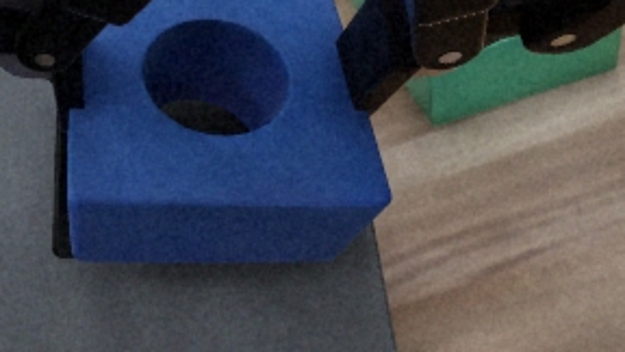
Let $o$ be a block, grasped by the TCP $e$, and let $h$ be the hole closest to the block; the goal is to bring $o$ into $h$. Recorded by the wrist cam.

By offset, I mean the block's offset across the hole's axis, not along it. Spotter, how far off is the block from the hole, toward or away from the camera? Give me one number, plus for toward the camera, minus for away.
+5 mm

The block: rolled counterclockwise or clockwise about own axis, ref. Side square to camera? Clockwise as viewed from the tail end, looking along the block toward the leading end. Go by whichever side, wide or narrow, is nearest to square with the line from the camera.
counterclockwise

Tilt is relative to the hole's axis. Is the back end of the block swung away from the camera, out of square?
Yes

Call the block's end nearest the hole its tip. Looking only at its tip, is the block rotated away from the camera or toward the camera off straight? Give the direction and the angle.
Toward the camera, 9°

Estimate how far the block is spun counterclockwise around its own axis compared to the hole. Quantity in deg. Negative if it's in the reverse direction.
0
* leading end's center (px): (193, 150)
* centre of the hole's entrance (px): (167, 144)
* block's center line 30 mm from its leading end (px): (209, 91)
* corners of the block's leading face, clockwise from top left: (76, 58), (291, 59), (338, 263), (71, 263)
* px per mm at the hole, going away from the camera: 2.7
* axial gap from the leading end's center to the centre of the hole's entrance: 10 mm
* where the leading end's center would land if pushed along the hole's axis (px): (191, 162)
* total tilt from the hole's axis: 10°
